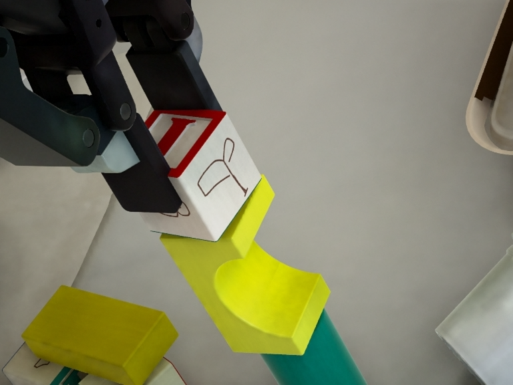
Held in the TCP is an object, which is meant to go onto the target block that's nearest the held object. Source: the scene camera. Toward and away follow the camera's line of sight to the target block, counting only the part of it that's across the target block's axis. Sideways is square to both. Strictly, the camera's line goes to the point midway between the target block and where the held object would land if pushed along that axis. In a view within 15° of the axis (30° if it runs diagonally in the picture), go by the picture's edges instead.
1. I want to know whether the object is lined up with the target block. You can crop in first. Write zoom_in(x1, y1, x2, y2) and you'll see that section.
zoom_in(100, 100, 300, 300)
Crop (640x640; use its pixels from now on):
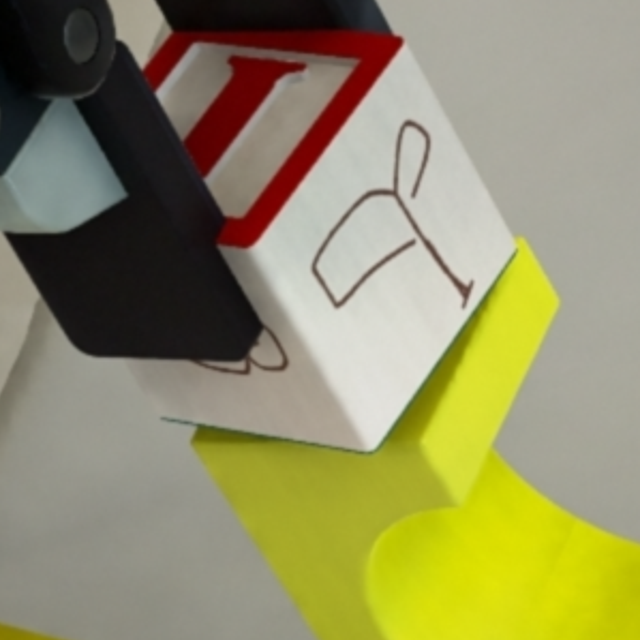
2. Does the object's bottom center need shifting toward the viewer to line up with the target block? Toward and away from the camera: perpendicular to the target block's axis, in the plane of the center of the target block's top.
no
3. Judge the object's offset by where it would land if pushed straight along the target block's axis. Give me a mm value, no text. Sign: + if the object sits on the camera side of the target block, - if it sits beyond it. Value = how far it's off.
1.2
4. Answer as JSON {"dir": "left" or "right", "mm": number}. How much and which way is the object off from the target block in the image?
{"dir": "left", "mm": 1.3}
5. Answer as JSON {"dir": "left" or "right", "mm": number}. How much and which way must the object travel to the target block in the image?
{"dir": "right", "mm": 1.3}
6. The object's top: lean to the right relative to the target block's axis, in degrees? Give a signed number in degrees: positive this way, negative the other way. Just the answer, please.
0
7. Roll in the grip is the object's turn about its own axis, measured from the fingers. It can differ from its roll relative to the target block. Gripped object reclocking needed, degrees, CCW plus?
+7°
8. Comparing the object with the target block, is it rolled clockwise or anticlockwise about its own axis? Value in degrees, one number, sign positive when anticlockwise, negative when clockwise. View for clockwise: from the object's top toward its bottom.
-9
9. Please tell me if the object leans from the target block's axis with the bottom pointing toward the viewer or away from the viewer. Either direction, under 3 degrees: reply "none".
none
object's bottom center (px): (338, 333)
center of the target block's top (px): (355, 337)
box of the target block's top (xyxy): [183, 233, 527, 443]
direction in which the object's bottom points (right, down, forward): [0.39, 0.70, 0.61]
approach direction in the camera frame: [0.39, 0.69, 0.61]
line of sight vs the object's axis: 53 degrees
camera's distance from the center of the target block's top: 53.3 cm
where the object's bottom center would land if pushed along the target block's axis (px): (348, 349)
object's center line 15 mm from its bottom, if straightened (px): (277, 231)
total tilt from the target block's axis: 0 degrees
